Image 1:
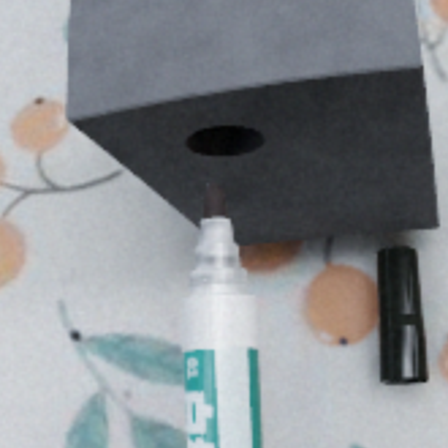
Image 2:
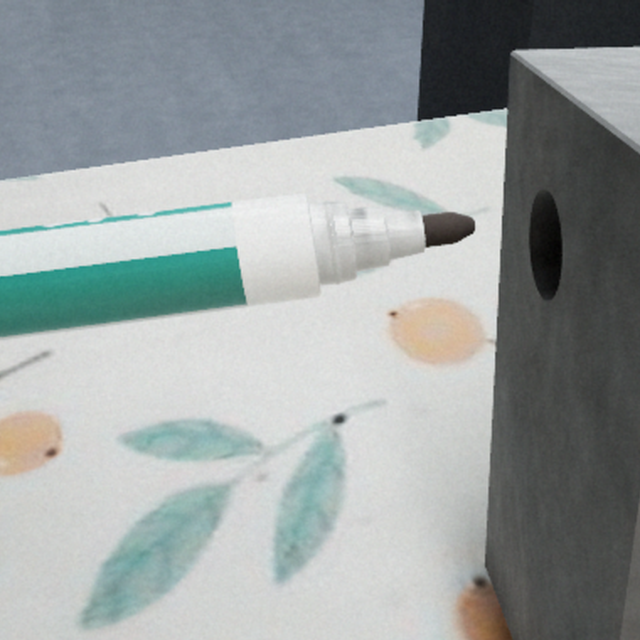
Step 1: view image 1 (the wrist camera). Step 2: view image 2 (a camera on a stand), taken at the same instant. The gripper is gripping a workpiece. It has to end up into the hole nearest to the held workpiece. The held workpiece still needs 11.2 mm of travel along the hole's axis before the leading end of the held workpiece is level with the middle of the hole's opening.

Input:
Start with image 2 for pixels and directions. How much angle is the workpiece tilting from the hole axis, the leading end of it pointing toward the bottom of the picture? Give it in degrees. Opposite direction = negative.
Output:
-4
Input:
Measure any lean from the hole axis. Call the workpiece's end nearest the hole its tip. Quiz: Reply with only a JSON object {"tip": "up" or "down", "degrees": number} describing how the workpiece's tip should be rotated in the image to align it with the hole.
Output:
{"tip": "down", "degrees": 4}
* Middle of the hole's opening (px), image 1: (225,141)
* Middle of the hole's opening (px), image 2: (545,245)
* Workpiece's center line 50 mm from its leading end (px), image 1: (223,411)
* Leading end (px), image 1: (214,183)
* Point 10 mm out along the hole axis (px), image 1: (227,182)
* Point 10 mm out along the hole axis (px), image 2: (484,249)
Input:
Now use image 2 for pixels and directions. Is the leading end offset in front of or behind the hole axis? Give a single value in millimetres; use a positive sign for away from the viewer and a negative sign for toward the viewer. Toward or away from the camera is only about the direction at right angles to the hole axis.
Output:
0.6
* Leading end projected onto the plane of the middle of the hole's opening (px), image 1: (212,137)
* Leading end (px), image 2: (474,224)
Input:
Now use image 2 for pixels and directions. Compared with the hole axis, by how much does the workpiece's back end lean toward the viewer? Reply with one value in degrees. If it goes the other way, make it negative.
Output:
-3
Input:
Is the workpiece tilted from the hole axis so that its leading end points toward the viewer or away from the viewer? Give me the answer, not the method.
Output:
Toward
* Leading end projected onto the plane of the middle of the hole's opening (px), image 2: (542,220)
